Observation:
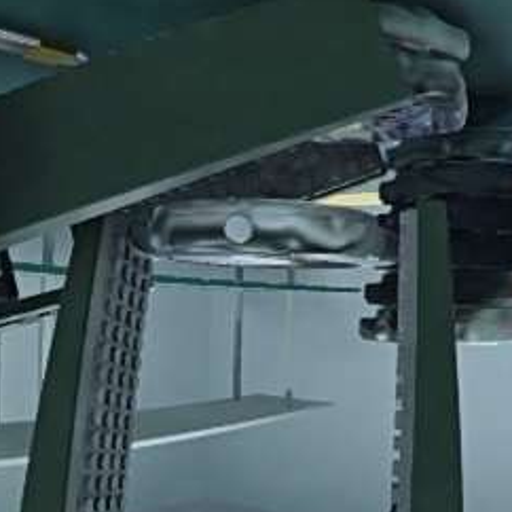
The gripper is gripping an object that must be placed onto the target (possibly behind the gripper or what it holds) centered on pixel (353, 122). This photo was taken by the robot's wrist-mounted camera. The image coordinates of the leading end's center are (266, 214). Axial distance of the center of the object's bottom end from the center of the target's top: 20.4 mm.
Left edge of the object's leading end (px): (156, 210)
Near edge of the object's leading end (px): (257, 196)
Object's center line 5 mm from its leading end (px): (265, 240)
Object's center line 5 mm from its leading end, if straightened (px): (265, 240)
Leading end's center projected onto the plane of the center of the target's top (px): (269, 111)

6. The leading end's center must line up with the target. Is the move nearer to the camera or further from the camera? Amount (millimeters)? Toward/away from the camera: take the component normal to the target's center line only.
Further, 6.6 mm

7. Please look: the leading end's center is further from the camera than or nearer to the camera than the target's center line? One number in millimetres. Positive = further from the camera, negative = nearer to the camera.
-6.6

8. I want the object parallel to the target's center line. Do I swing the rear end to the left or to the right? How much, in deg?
Right, 1°
